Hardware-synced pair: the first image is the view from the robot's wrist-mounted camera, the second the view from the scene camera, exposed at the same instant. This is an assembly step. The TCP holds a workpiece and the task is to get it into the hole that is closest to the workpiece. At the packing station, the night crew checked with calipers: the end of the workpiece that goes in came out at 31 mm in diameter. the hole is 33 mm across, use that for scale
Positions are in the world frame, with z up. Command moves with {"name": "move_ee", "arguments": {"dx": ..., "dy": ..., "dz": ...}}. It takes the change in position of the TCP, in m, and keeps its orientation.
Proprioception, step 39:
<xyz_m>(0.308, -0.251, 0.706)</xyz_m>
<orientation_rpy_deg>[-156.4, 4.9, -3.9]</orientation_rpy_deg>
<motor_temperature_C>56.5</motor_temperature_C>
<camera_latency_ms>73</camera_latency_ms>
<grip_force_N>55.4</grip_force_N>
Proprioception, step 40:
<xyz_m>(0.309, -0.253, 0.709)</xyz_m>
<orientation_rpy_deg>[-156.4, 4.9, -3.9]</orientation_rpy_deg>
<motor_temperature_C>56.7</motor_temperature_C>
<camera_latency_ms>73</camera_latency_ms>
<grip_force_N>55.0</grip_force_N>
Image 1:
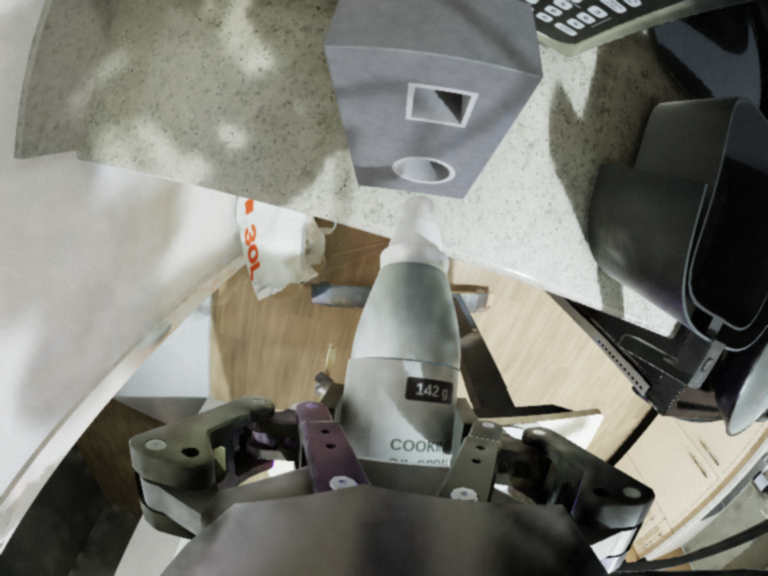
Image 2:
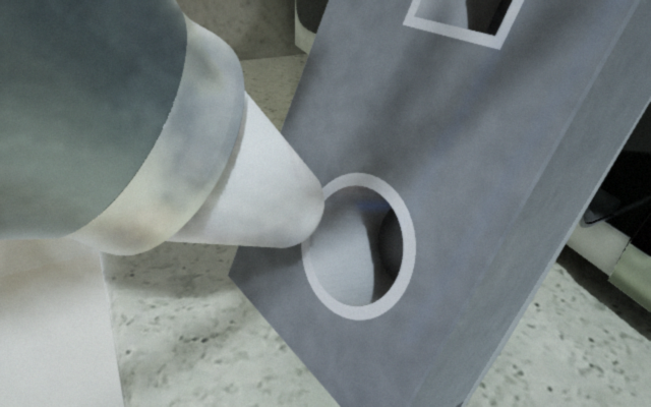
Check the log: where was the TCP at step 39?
(0.308, -0.251, 0.706)
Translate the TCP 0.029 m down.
{"name": "move_ee", "arguments": {"dx": 0.000, "dy": 0.000, "dz": -0.029}}
